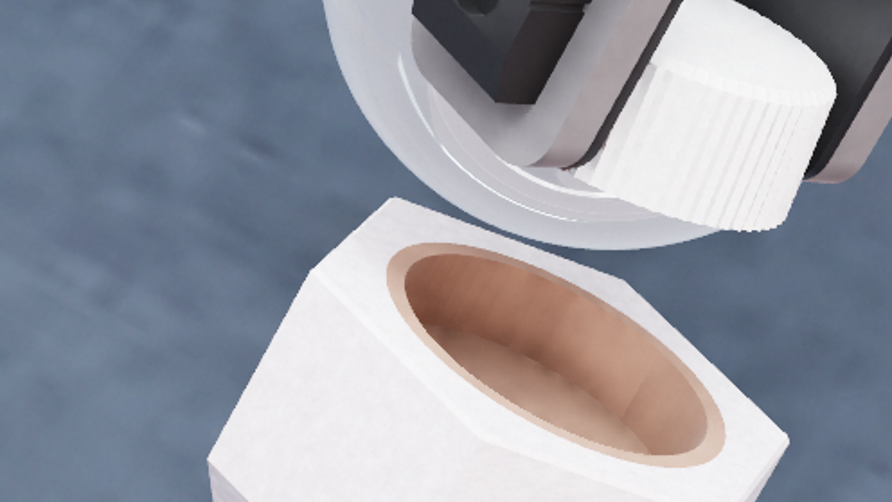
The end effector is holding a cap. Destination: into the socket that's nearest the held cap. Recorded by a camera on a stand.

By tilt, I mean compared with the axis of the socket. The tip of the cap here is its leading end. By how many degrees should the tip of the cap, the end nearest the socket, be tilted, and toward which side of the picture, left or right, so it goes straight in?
6.4° to the left
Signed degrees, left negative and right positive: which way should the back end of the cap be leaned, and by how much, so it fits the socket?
+6.4°
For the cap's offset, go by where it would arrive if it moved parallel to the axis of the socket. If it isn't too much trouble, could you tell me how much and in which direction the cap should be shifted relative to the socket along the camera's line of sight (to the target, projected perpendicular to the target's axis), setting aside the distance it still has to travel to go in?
4.6 mm away from the camera
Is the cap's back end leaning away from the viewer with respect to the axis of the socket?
yes
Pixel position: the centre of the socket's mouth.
(556, 353)
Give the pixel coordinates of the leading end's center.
(635, 154)
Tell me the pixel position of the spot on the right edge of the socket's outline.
(705, 437)
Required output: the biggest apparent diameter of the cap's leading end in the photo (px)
326 px
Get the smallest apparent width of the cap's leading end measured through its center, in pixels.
90 px
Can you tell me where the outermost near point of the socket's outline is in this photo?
(525, 410)
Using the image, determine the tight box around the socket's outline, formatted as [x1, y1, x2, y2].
[404, 253, 707, 455]
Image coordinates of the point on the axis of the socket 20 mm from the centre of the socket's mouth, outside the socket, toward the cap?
(653, 184)
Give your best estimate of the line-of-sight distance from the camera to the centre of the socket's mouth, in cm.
62.0 cm
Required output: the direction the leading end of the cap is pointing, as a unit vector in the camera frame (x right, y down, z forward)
[-0.38, 0.88, 0.28]
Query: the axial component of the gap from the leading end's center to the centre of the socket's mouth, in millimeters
23.4 mm
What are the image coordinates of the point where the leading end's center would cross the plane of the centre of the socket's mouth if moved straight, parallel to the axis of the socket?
(521, 354)
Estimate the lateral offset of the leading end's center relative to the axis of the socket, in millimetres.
5.5 mm
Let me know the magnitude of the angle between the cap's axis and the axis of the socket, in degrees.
7.4°
